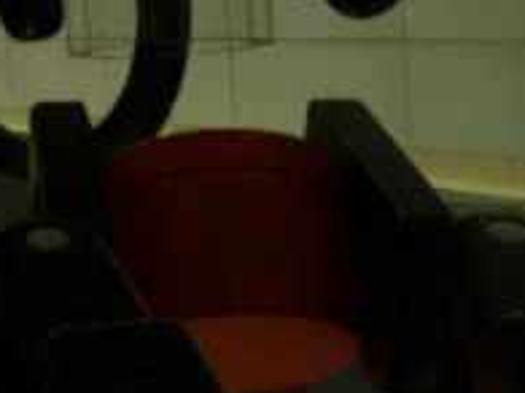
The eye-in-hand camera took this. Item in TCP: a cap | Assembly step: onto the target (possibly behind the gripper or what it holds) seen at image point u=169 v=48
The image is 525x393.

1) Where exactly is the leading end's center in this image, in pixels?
(206, 185)
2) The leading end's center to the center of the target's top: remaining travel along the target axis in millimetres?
17.3 mm
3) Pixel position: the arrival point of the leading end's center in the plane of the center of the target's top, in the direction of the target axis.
(198, 48)
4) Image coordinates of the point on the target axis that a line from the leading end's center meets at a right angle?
(177, 180)
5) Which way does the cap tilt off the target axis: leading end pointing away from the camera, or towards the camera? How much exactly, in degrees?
away, 35.5°
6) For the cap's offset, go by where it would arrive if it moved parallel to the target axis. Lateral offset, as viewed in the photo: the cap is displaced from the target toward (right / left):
Right
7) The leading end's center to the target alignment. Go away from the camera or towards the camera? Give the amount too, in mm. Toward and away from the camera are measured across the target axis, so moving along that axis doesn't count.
Unclear from this view: somewhere between 10.0 mm towards and 10.0 mm away. I'd look again from closer, or from another side.
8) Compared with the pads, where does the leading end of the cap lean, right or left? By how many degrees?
0.0°
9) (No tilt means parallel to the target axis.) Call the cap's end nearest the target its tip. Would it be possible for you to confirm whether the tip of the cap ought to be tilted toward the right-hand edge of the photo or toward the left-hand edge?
It ought to be tilted toward the right-hand edge.
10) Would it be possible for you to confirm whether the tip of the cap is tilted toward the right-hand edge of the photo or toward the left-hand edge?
It is tilted toward the left-hand edge.
